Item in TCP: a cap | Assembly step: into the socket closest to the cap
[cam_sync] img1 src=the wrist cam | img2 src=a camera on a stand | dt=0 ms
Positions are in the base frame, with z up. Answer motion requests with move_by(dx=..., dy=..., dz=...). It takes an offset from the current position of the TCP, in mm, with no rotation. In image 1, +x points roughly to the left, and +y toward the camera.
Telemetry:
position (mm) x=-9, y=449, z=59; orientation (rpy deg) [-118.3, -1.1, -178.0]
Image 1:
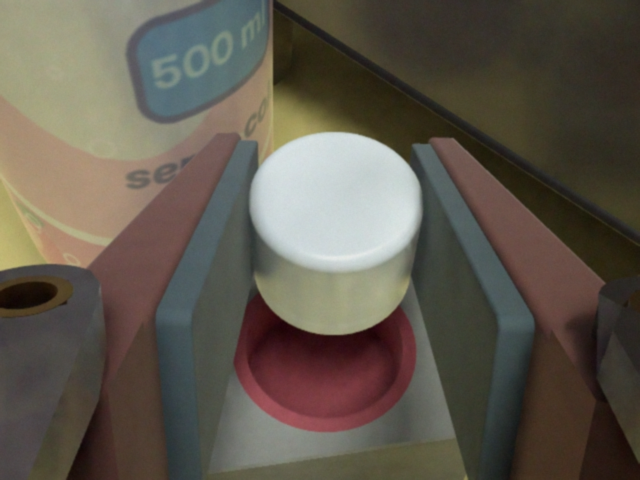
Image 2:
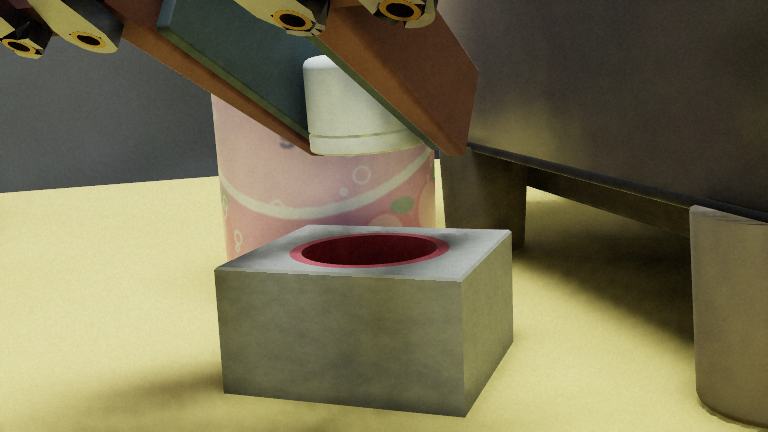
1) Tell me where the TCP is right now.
x=-9, y=449, z=59
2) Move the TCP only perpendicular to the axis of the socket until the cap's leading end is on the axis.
move_by(dx=0, dy=2, dz=0)
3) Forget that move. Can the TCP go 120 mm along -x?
move_by(dx=-120, dy=0, dz=0)
